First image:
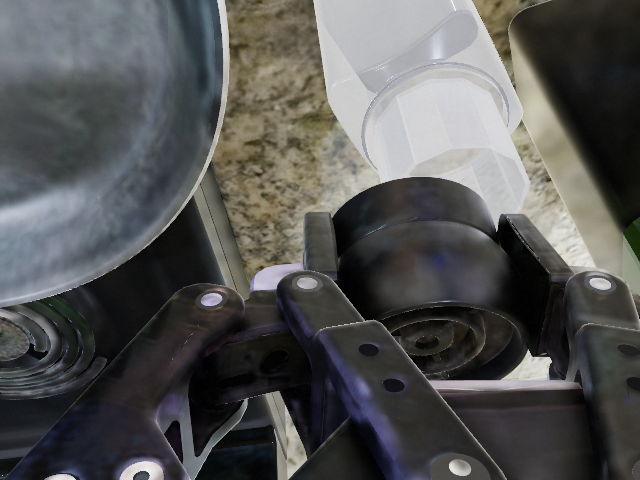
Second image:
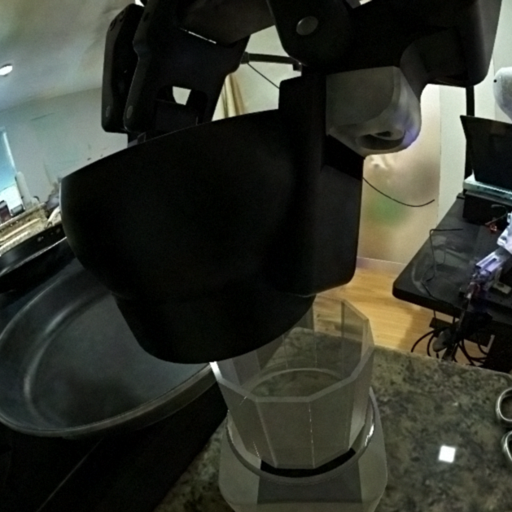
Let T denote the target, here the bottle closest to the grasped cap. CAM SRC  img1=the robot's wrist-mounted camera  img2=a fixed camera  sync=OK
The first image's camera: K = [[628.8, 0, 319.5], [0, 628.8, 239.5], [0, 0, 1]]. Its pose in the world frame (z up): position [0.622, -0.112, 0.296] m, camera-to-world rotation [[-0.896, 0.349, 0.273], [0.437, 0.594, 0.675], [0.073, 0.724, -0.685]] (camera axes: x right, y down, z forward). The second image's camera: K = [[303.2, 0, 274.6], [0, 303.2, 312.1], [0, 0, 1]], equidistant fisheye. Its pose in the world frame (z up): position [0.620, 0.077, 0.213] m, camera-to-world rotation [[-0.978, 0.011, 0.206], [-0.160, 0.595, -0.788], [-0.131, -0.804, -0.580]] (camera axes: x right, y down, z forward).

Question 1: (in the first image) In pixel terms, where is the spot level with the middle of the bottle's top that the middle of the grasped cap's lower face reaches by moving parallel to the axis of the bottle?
(402, 211)
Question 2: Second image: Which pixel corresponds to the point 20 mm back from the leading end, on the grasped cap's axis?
(198, 219)
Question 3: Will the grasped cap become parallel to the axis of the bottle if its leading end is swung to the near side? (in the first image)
no
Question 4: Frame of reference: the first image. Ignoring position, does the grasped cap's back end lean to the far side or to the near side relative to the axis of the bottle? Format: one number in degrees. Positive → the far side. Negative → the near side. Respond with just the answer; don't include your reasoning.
2
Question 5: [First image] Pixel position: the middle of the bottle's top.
(457, 199)
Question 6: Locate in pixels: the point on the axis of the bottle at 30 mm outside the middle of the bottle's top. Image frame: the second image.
(272, 216)
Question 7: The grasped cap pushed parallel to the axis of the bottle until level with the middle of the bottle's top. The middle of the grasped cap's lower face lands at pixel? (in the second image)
(230, 326)
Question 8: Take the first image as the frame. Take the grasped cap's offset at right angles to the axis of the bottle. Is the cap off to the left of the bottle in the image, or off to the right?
It's off to the left.
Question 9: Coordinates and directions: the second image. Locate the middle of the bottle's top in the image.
(289, 335)
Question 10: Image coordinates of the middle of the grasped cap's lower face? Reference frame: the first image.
(407, 236)
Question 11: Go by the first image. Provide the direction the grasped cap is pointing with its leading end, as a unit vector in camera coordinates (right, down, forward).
[-0.05, -0.76, 0.65]
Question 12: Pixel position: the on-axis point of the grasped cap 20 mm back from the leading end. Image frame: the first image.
(418, 294)
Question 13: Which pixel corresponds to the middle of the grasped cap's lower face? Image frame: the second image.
(222, 294)
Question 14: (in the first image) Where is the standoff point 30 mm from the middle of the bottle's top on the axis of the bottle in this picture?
(483, 278)
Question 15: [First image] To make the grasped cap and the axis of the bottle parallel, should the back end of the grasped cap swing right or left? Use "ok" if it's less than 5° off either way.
ok
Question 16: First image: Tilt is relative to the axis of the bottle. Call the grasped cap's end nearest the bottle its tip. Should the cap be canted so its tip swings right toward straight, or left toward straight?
Left
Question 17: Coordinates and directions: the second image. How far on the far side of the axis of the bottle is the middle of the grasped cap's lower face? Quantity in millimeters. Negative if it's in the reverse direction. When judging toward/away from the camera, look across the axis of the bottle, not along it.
8.5
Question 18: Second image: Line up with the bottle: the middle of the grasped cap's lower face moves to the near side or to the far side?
near side
